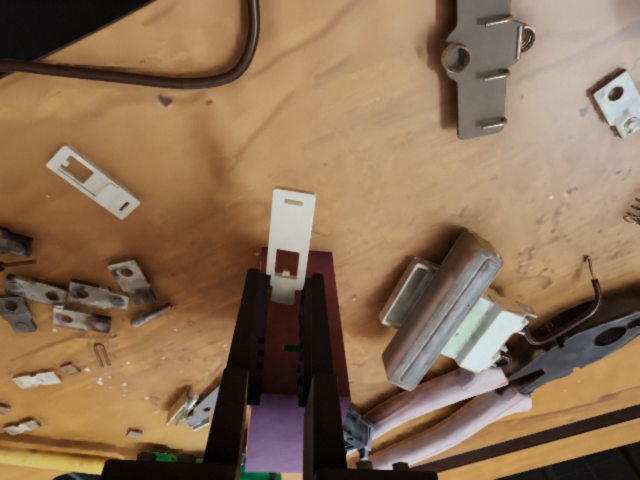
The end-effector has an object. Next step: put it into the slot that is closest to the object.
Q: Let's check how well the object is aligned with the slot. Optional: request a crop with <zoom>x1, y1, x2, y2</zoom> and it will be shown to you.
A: <zoom>170, 150, 430, 410</zoom>
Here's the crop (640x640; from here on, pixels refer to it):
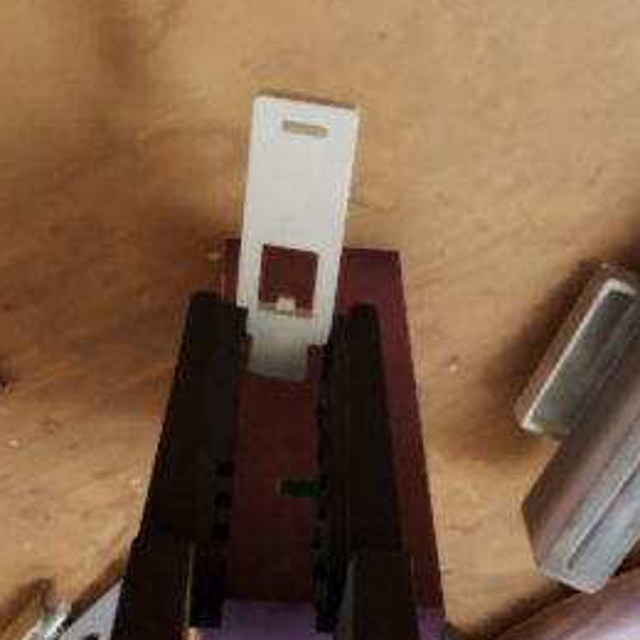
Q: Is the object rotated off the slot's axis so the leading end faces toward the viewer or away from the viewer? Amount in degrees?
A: Toward, 8.0°
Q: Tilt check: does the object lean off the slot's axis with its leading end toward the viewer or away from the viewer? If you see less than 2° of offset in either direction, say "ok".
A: Toward
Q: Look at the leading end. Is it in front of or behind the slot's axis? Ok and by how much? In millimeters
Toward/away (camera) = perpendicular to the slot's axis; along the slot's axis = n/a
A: Behind, 2.8 mm
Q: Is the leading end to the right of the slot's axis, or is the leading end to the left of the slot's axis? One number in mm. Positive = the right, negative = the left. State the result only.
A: -9.1
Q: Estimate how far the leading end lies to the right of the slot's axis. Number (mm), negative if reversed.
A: -9.1
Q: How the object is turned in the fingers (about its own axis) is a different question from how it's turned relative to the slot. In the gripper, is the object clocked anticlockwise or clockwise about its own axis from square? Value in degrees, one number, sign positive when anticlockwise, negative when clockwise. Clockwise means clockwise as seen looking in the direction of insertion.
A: -9.3
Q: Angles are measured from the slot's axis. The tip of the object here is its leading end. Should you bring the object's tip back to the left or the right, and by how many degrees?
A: The left, 1.7°
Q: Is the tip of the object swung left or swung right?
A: It's swung right.
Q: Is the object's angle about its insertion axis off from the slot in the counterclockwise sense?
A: No.
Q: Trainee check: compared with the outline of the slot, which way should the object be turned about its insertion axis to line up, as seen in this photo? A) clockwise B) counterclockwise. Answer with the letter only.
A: B
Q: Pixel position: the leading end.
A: x=277, y=372
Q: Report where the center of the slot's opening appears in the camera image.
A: x=326, y=489
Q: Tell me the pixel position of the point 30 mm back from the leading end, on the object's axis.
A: x=299, y=169
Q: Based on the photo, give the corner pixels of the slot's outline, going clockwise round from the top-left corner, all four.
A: x=280, y=478, x=371, y=483, x=372, y=500, x=280, y=495
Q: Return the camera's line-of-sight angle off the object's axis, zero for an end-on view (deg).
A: 53.8°
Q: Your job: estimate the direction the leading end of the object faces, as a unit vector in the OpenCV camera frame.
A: [-0.13, 0.87, 0.47]
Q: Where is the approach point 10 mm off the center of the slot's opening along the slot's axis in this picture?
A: x=335, y=440
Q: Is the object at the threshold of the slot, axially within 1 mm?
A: No
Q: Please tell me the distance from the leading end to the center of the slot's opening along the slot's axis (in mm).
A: 18.1 mm
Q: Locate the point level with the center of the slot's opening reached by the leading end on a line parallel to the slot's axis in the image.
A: x=264, y=464
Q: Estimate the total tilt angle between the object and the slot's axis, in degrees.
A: 8.1°
